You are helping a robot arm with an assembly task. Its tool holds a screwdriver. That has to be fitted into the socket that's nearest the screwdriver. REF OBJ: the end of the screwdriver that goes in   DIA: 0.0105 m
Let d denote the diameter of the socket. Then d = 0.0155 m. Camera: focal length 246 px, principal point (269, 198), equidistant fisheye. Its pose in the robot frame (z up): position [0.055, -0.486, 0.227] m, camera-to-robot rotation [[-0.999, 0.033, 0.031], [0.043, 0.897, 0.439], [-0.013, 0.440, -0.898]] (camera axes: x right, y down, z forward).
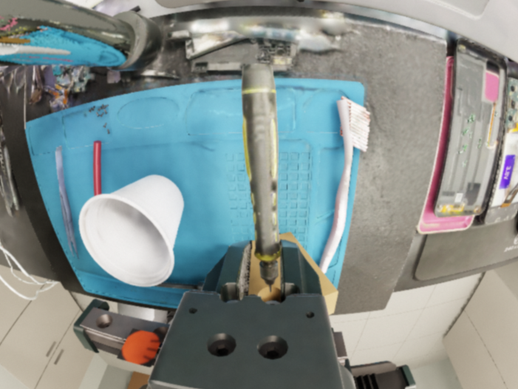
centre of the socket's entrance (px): (270, 295)
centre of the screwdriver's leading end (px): (270, 291)
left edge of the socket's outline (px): (257, 296)
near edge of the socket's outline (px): (271, 305)
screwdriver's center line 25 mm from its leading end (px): (268, 257)
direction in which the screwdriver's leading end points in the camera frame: [0.05, 0.95, 0.31]
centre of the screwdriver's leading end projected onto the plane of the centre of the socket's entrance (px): (270, 295)
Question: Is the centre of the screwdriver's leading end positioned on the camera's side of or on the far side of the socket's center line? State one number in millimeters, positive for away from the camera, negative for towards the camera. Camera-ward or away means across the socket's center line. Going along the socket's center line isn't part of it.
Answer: -0.2
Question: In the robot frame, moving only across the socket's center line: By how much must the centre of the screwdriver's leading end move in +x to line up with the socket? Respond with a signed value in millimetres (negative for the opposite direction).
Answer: 0.2
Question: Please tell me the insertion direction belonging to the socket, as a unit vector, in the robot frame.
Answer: [0.00, 1.00, 0.00]
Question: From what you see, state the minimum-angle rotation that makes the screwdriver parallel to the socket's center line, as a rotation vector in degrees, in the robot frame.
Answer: [-8, 0, -1]
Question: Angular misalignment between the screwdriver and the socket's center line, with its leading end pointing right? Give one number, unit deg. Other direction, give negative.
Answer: 0
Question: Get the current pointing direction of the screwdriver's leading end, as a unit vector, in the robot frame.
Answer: [-0.01, 0.99, 0.14]
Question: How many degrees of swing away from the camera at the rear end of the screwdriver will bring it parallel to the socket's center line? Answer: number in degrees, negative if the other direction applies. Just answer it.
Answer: -8
